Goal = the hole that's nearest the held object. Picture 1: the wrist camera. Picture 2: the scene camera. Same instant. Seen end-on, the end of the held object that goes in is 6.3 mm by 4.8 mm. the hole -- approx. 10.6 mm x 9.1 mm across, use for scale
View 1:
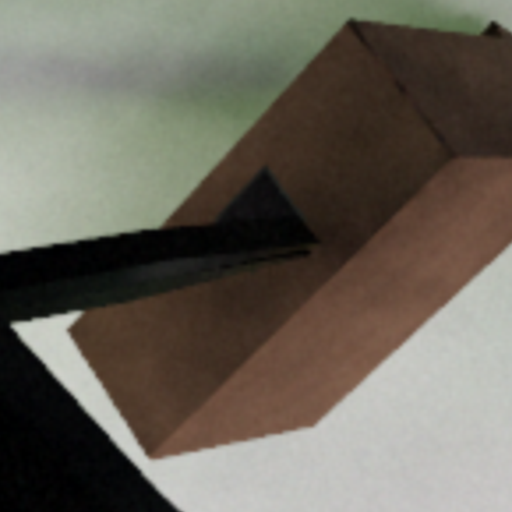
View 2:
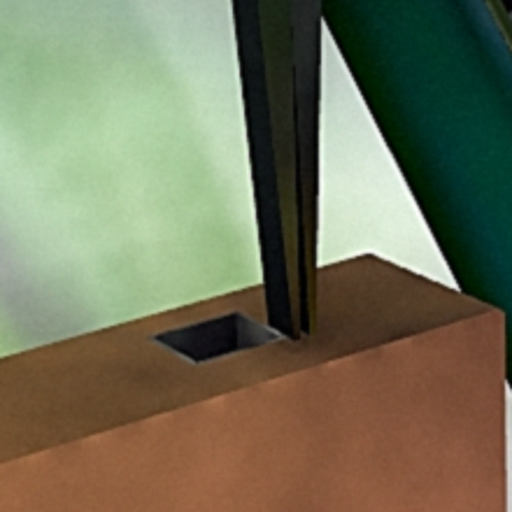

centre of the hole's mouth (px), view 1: (259,219)
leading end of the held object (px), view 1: (303,236)
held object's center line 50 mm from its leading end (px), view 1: (63,278)
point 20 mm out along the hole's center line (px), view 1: (170,223)
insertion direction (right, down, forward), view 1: [0.63, -0.05, 0.77]
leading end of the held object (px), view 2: (292,329)
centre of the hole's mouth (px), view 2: (216,337)
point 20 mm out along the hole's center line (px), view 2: (204,157)
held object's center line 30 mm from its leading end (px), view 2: (279,55)
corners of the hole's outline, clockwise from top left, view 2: (152,337), (235,313), (281,336), (197,362)
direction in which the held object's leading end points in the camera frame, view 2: [0.06, 0.88, 0.47]
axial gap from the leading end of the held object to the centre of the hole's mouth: 2 mm
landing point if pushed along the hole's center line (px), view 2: (292,344)
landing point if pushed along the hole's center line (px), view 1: (310,235)

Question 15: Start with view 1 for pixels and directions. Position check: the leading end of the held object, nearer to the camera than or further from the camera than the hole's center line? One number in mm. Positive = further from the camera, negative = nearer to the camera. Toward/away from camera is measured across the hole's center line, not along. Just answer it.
-8

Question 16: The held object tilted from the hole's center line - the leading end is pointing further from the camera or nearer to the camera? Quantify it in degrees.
further, 1°

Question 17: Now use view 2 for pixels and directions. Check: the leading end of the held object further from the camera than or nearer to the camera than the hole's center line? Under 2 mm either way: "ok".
nearer

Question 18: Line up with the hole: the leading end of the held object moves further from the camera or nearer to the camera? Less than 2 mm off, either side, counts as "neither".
further
